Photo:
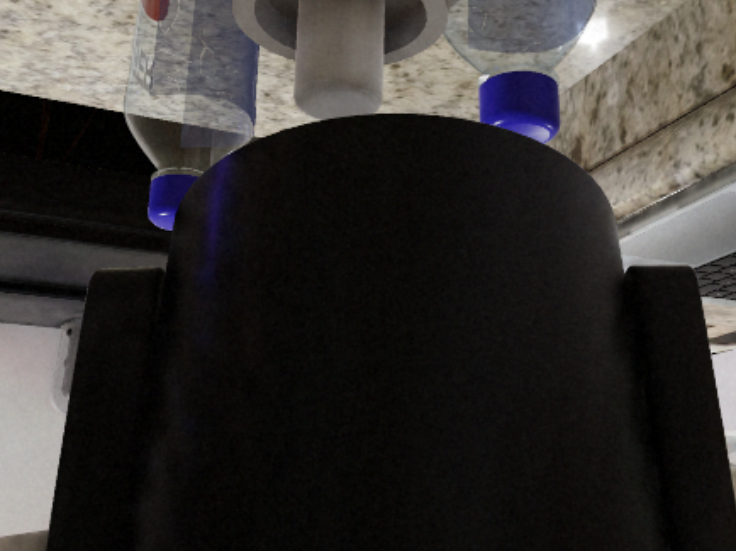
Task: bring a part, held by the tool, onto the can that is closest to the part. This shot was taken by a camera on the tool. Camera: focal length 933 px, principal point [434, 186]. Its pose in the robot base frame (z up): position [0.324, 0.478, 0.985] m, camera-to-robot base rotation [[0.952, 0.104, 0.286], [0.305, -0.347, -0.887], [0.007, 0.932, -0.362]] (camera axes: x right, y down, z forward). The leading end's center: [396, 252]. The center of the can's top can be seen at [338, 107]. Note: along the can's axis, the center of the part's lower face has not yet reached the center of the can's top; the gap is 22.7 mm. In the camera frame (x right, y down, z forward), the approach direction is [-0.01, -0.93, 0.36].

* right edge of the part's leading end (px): [610, 255]
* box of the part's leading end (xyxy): [173, 111, 615, 349]
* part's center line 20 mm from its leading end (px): [397, 413]
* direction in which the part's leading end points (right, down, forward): [-0.03, -0.81, 0.59]
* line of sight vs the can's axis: 64.0°
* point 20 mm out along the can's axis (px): [333, 249]
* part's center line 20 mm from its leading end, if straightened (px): [395, 425]
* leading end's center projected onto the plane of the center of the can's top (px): [398, 81]
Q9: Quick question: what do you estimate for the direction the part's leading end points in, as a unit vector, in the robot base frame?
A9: [0.06, -0.25, -0.97]
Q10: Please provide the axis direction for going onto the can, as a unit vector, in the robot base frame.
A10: [0.00, 0.00, -1.00]
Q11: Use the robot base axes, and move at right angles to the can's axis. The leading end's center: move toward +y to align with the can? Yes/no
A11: no
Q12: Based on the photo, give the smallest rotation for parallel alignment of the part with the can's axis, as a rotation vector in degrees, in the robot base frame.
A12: [14, 3, 0]
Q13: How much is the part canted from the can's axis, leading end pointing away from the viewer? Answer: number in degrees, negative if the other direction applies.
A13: 14.8
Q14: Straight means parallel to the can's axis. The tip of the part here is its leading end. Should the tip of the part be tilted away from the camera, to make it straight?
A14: No
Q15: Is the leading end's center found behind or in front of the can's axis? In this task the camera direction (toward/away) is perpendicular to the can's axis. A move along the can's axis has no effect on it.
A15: in front
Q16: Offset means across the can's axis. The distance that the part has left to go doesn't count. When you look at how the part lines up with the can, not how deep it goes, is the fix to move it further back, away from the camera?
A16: Yes
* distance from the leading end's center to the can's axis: 11.0 mm
